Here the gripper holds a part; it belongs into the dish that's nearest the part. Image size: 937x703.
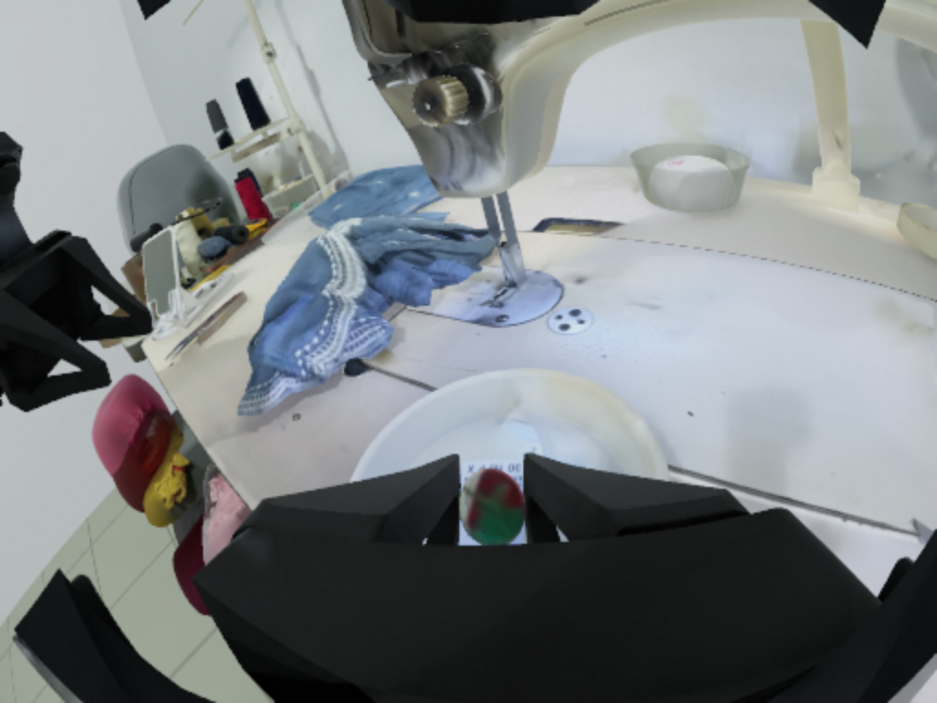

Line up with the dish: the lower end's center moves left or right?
right

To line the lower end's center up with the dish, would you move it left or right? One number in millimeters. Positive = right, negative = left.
4.5

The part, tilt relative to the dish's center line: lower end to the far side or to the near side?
far side

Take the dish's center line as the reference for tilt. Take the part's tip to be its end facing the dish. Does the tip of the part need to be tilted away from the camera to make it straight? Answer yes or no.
no

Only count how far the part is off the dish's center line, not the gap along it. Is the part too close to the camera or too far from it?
Too close
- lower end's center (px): (492, 511)
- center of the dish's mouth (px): (495, 482)
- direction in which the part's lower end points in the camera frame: [0.05, 0.70, 0.72]
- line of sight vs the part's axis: 22°
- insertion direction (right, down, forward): [0.25, 0.76, 0.60]
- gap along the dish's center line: 3.2 mm
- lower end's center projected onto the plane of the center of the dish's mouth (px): (494, 516)
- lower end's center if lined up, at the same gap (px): (493, 477)
